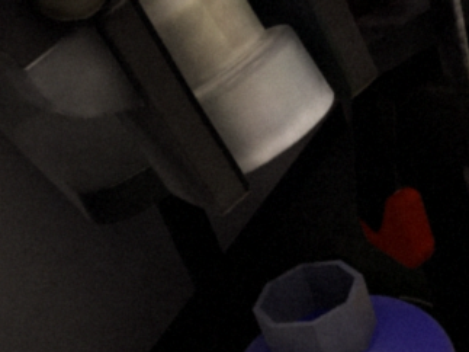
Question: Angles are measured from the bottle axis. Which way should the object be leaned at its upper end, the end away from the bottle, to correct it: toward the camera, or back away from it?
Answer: Toward the camera
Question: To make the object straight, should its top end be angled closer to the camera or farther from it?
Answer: It should be angled closer to the camera.
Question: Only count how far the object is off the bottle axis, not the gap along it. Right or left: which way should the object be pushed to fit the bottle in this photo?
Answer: It should be pushed to the left.
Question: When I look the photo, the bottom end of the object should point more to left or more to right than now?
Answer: left
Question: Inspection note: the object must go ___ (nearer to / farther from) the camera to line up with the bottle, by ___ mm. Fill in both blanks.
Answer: Nearer to, 4.7 mm
